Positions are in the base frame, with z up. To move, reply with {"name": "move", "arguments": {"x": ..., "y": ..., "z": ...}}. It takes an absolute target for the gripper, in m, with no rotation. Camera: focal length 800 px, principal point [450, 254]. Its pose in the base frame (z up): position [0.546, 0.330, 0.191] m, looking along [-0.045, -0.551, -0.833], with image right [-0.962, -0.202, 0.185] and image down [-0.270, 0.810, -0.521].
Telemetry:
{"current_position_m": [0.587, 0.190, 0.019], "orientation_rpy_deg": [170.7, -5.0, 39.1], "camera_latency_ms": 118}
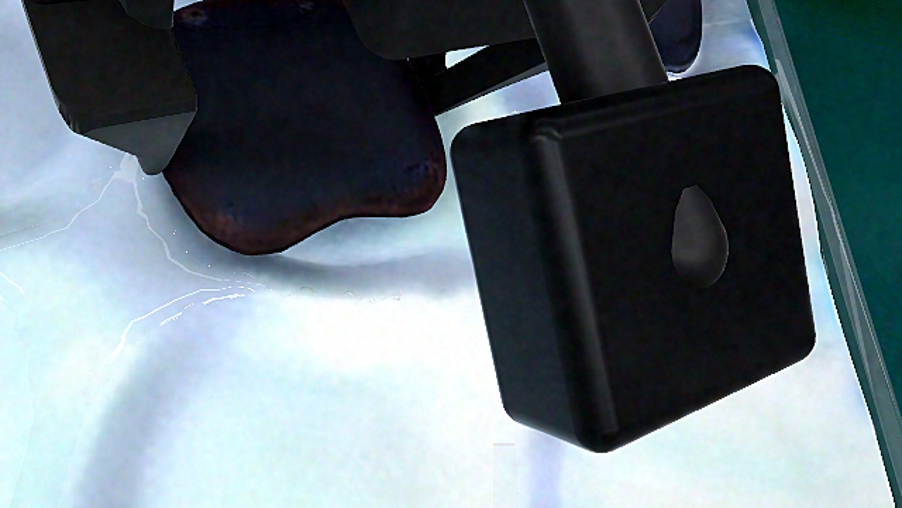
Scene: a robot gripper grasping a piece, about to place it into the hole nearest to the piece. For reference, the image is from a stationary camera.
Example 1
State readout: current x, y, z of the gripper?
[0.587, 0.190, 0.019]
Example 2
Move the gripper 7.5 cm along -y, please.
{"name": "move", "arguments": {"x": 0.587, "y": 0.115, "z": 0.019}}
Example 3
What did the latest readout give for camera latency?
118 ms
